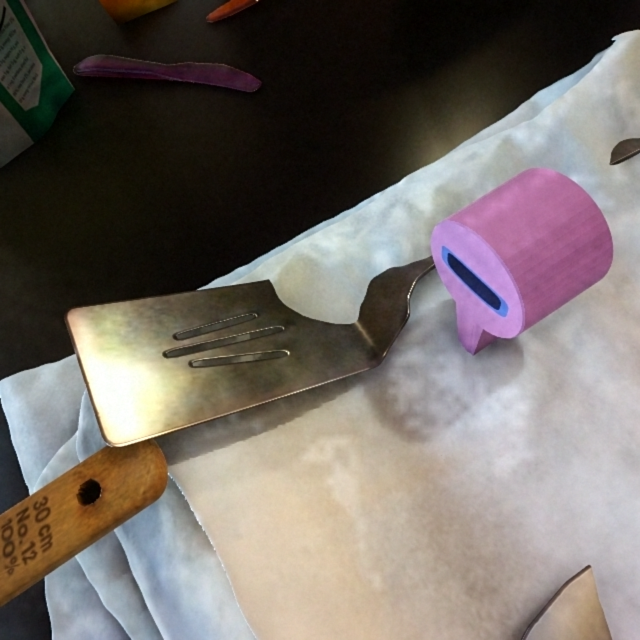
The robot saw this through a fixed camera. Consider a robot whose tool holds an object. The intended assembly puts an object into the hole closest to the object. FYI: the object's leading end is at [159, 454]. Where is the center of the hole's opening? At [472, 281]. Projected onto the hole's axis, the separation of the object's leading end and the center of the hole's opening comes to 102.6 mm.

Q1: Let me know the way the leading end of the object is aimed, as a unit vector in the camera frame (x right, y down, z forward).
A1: [0.83, -0.54, 0.10]
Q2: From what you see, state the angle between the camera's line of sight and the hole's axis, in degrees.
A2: 65.3°
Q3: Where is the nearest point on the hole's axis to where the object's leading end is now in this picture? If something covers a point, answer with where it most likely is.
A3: [164, 480]
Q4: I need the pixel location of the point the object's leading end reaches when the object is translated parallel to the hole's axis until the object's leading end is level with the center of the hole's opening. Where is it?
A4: [450, 269]
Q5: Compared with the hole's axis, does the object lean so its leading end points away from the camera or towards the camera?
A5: Towards
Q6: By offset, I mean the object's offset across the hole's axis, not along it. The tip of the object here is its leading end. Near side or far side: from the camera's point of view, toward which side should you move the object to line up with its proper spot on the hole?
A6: Near side
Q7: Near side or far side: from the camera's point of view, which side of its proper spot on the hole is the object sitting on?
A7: Far side
